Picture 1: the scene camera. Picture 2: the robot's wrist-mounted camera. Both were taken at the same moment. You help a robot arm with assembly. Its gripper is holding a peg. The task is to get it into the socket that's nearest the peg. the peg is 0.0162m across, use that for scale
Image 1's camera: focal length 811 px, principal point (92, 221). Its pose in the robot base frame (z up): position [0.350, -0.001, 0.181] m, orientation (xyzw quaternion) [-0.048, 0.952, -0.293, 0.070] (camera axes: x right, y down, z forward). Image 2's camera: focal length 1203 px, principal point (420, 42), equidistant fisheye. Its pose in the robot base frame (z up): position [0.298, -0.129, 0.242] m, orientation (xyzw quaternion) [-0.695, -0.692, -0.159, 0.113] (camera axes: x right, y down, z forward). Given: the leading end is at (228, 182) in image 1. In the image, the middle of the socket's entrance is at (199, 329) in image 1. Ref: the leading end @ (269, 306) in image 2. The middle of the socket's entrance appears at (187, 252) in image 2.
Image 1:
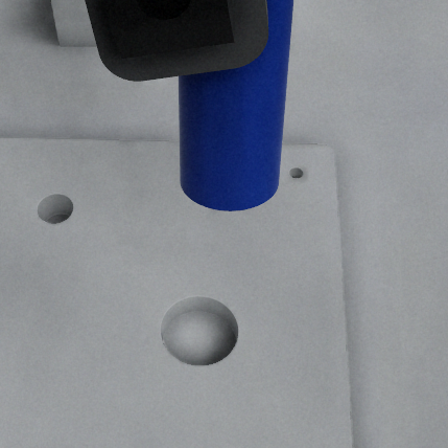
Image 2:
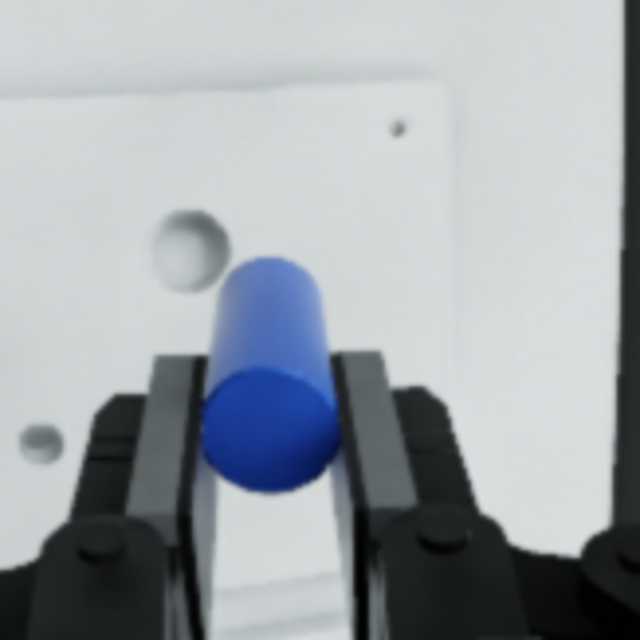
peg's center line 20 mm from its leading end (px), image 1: (232, 76)
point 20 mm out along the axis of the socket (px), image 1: (199, 285)
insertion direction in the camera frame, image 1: [0.11, 0.57, 0.82]
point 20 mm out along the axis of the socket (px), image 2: (209, 278)
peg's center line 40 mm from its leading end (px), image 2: (269, 404)
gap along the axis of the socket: 57.0 mm
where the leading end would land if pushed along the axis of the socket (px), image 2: (193, 228)
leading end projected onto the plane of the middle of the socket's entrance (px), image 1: (220, 336)

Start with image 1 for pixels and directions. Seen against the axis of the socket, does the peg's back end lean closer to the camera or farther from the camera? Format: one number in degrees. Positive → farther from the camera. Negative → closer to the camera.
15

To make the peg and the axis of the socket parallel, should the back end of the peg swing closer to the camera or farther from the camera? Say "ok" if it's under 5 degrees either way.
closer

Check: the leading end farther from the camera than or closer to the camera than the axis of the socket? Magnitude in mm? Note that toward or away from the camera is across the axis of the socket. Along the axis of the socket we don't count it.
closer, 1.5 mm

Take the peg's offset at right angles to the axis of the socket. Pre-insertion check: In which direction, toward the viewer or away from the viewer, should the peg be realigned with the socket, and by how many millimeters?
Away from the viewer, 1.5 mm
